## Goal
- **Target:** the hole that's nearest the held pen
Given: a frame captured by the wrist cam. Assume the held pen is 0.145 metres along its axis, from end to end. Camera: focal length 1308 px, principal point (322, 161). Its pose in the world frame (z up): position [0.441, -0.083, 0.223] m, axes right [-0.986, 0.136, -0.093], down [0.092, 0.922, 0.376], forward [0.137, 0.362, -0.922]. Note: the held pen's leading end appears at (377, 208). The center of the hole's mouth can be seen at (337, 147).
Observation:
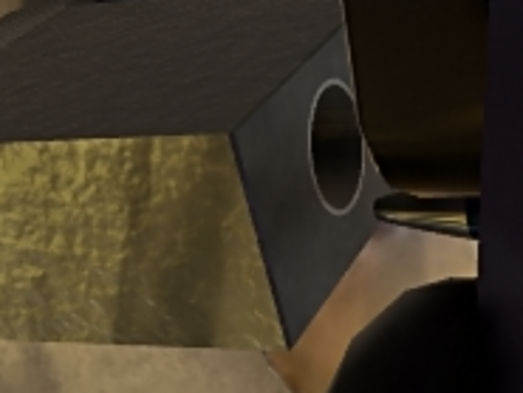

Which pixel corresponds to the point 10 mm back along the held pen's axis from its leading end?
(448, 208)
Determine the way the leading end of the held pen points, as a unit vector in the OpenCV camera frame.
[-0.89, 0.03, 0.45]
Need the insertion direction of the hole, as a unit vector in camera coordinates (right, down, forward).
[-0.90, 0.03, 0.44]
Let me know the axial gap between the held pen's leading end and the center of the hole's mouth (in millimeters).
4.5 mm
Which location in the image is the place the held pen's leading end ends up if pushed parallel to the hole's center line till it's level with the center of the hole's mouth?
(347, 209)
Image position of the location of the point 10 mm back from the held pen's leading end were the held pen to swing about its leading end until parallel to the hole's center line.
(448, 207)
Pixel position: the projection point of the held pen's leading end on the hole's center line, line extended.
(368, 145)
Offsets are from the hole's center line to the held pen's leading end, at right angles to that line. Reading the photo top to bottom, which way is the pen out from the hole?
Toward the bottom
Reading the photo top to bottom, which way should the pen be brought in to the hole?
Toward the top
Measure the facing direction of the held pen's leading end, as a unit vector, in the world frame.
[0.94, 0.07, -0.33]
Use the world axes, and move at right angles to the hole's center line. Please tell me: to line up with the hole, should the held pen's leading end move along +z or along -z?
-z
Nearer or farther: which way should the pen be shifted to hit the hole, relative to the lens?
Nearer
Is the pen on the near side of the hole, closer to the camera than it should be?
No
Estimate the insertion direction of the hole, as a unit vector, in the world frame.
[0.95, 0.06, -0.31]
